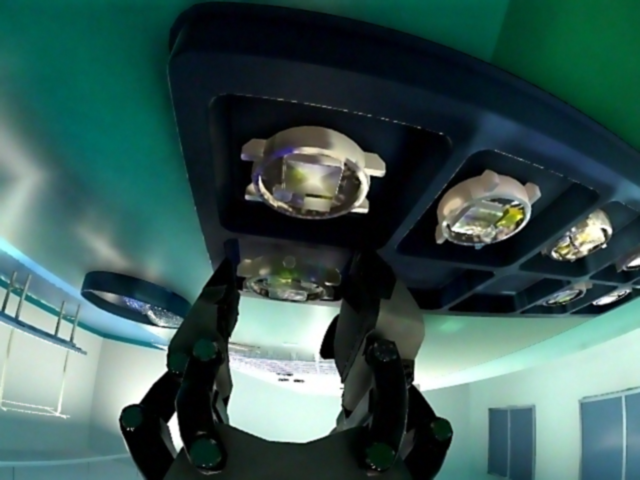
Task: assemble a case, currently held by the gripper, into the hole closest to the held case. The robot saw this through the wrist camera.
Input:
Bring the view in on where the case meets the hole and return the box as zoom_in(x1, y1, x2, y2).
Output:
zoom_in(170, 90, 510, 430)
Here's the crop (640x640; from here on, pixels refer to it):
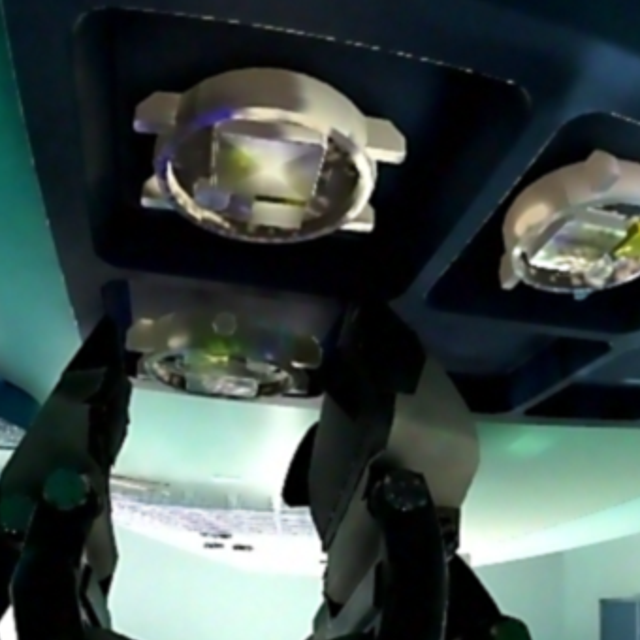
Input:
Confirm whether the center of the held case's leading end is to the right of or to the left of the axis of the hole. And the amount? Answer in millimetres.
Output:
1.3 mm left
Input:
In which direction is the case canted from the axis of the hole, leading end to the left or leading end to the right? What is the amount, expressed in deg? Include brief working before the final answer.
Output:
Leading end at (225, 337)
10 mm back along its center line: (221, 378)
If it were straight, that would be at (221, 377)
The difference has a component of 0.1 px to the left
At about 4.39 px/mm, that's 0.1 / 4.39 = 0.0 mm
Its rear end leans asin(0.0 / 10) = 0° that way
=> 0°
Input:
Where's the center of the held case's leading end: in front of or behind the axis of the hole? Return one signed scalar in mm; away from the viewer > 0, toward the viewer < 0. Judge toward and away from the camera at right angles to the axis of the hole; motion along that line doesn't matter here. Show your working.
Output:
Leading end at (225, 337), hole at (229, 351)
Gap along the axis ≈ 2.3 mm
Pushed straight in, it lands at (226, 328)
Its miss has a component of 21.8 px toward the viewer
Scale that way ≈ 1.58 px/mm
Offset = 21.8 / 1.58 = 13.8 mm
=> -13.8
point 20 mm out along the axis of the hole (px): (222, 426)
